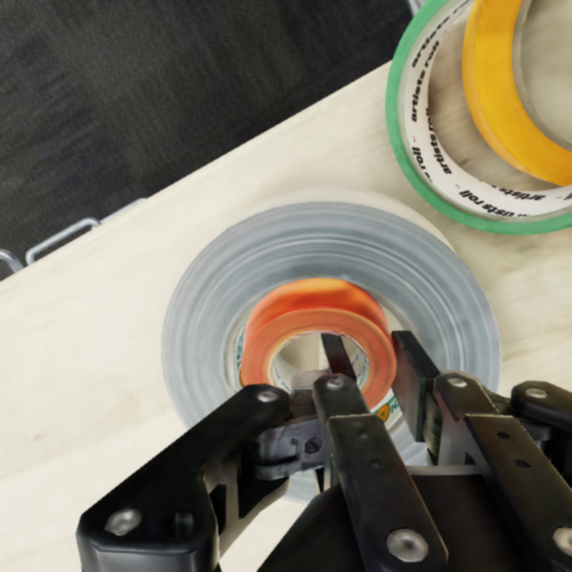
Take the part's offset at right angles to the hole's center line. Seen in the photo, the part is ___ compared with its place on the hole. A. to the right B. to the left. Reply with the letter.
B
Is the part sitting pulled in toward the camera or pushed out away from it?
Pulled in toward the camera, 19 mm.
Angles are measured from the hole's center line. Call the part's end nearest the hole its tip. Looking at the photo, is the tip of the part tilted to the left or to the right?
To the left.
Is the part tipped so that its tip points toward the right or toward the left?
Its tip points toward the left.
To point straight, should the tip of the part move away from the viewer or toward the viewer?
away
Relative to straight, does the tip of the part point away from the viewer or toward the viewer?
toward
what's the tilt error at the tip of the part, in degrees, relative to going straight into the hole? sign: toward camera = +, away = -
+10°
